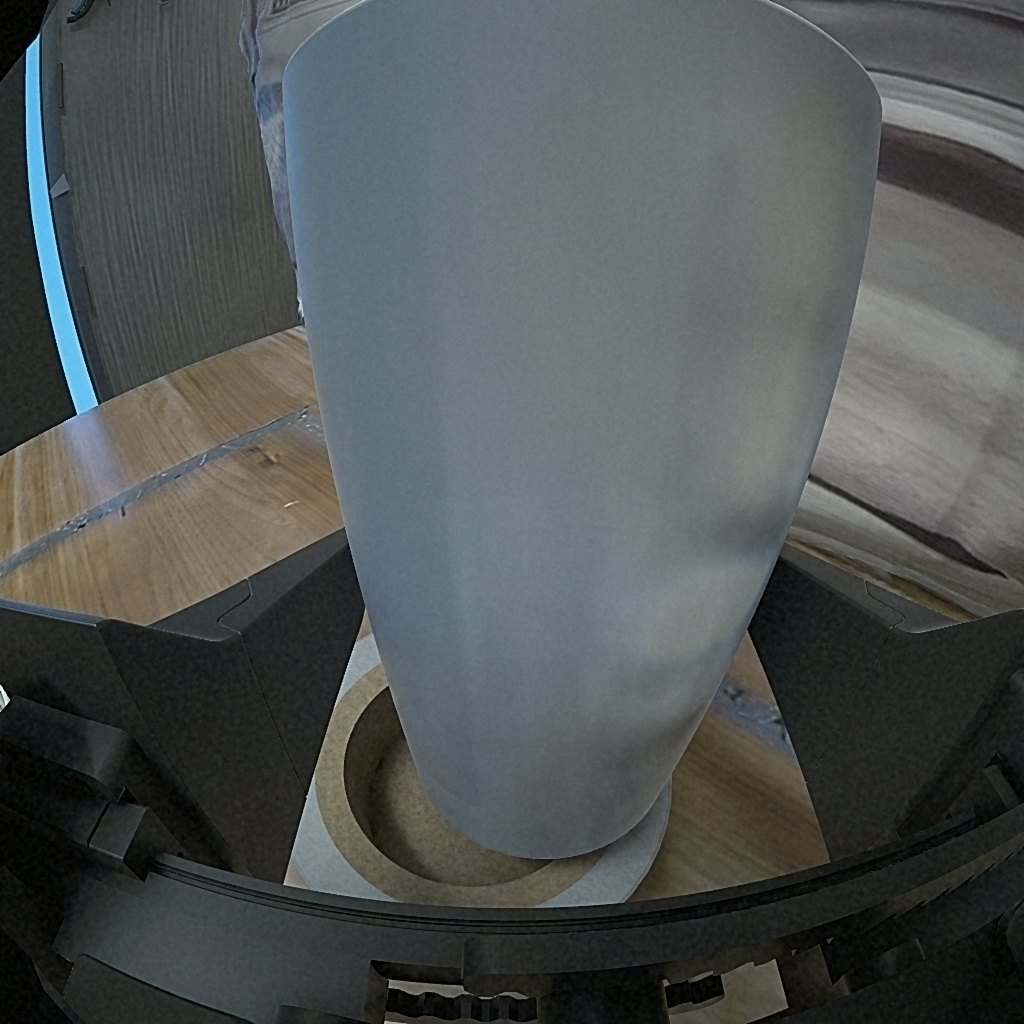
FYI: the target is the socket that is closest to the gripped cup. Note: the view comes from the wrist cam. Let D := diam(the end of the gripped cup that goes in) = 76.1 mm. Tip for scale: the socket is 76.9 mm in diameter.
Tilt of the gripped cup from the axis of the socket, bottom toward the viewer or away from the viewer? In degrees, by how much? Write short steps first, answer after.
If it were straight, the gripped cup would be seen about 25° from end-on
It's seen about 35° from end-on
Its top leans 35 - 25 = 10° away from the viewer, so its bottom points toward the viewer
So: 10° toward

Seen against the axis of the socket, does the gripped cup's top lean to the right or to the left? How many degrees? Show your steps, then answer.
Bottom at [542, 748]
50 mm back along its center line: [554, 619]
If it were straight, that would be at [562, 650]
The difference has a component of 7.8 px to the left
At about 4.6 px/mm, that's 7.8 / 4.6 = 1.7 mm
Its top leans asin(1.7 / 50) = 2° that way, so its bottom points to the right
So: 2° left

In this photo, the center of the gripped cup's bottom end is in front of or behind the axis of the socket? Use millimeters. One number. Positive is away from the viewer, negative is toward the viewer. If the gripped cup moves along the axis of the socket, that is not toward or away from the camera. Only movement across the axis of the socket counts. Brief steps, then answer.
Bottom at [542, 748], socket at [471, 762]
Gap along the axis ≈ 7.8 mm
Pushed straight in, it lands at [539, 759]
Its miss has a component of 8.3 px away from the viewer
Scale that way ≈ 2.98 px/mm
Offset = 8.3 / 2.98 = 2.8 mm
So: 2.8

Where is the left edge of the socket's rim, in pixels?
[346, 745]

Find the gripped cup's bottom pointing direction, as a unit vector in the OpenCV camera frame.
[-0.02, 0.88, 0.48]

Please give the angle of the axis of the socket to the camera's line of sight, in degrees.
23

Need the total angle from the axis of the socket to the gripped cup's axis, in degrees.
10
